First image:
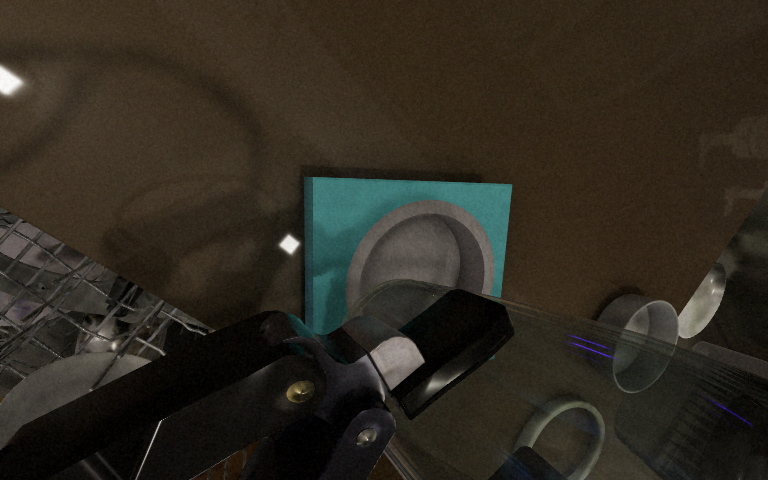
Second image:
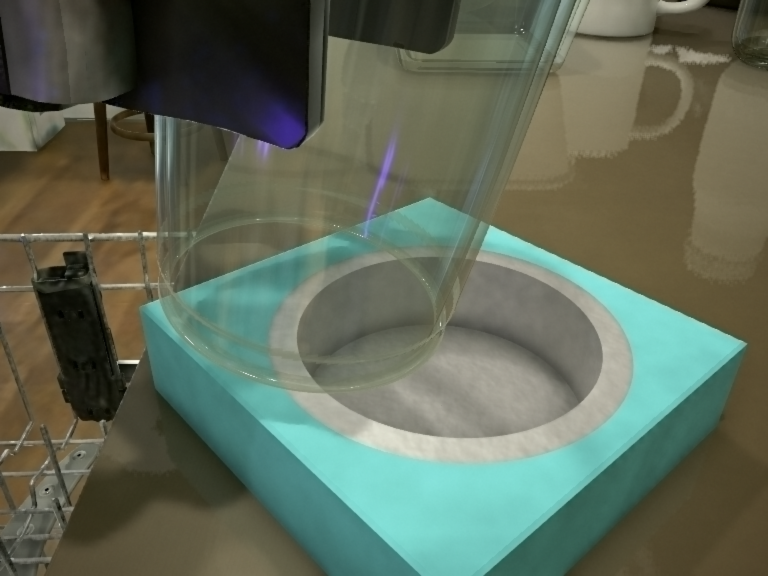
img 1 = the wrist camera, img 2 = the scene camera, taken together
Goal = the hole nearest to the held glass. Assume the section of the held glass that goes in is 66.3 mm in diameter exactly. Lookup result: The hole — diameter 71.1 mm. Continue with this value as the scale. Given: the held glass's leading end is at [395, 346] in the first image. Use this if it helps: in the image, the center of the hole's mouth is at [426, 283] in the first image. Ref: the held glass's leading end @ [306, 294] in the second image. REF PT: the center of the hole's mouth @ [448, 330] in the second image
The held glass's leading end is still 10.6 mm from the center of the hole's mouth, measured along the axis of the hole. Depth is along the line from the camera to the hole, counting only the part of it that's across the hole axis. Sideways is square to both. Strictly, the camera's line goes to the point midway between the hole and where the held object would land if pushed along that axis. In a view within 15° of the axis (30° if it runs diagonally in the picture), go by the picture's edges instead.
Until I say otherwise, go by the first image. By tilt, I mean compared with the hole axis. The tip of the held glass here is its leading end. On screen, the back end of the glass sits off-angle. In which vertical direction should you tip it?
Down

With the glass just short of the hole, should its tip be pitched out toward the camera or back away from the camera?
Back away from the camera

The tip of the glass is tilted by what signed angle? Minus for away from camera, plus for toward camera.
+3°
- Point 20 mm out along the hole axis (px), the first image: [447, 296]
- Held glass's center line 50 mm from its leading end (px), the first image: [475, 395]
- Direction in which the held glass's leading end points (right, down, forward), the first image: [-0.52, -0.06, 0.85]
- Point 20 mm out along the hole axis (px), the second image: [454, 257]
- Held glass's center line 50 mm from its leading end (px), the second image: [348, 81]
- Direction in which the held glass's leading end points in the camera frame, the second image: [-0.22, 0.80, 0.57]
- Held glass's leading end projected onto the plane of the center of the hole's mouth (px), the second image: [308, 332]
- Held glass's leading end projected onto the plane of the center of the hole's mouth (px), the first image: [386, 336]

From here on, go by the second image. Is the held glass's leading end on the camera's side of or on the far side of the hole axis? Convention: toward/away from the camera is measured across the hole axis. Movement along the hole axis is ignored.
Camera's side

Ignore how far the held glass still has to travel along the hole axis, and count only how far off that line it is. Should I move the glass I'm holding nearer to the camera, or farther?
I should move it farther.
